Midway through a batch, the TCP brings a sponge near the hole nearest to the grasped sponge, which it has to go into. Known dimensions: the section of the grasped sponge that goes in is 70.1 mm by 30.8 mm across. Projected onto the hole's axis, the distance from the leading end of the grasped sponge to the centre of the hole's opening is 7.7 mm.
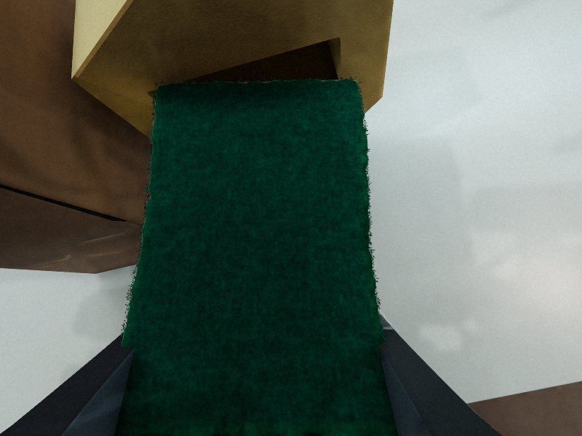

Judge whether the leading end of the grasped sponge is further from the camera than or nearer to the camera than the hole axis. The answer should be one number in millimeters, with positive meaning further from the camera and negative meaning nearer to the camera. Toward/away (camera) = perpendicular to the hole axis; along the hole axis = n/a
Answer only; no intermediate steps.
-3.2
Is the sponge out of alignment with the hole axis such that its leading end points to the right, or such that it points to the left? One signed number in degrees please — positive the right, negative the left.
9
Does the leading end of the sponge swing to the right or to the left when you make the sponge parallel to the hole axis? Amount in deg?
Left, 9°
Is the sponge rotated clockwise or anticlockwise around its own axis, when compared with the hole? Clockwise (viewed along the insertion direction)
Clockwise
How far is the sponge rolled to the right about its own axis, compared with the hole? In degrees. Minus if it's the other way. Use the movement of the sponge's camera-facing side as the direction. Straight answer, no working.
11
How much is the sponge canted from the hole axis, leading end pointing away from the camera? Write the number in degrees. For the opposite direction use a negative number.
1
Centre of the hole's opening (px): (252, 90)
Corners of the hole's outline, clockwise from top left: (145, 91), (339, 36), (343, 90), (187, 131)
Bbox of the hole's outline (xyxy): [145, 36, 343, 131]
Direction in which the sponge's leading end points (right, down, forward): [-0.01, -0.93, 0.37]
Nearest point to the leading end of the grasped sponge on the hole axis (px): (255, 107)
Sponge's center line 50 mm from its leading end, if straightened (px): (283, 231)
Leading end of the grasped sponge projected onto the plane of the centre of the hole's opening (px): (258, 84)
